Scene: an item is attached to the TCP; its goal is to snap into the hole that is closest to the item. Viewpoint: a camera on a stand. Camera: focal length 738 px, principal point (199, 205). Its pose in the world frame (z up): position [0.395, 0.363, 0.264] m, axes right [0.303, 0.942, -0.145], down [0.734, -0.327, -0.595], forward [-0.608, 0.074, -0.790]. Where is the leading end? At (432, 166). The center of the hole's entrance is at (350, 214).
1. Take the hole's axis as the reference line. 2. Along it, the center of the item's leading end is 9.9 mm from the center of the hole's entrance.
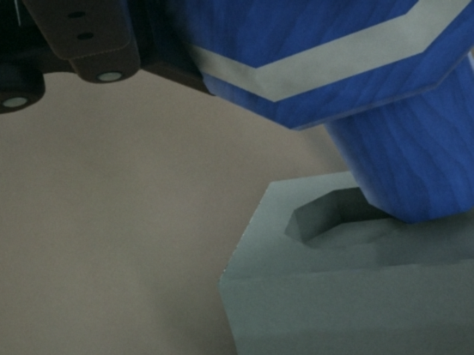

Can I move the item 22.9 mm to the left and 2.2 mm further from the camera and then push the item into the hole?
Not yet. Swing the item's back end 11° to the right and 23° further from the camera, pivoting on its leading end. Then make that move, and slide it straight in.
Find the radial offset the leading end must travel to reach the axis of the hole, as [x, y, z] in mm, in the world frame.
[-8.5, -20.7, -5.0]
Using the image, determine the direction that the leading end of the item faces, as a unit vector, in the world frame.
[0.21, 0.32, -0.93]
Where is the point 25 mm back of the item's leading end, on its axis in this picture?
(401, 99)
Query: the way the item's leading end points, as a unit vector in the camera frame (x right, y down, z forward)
[0.49, 0.60, 0.63]
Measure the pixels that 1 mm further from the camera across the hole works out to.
1.6
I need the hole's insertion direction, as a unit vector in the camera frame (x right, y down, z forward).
[0.28, 0.89, 0.37]
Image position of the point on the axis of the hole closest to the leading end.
(342, 181)
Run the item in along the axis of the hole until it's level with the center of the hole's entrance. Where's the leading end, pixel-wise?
(438, 201)
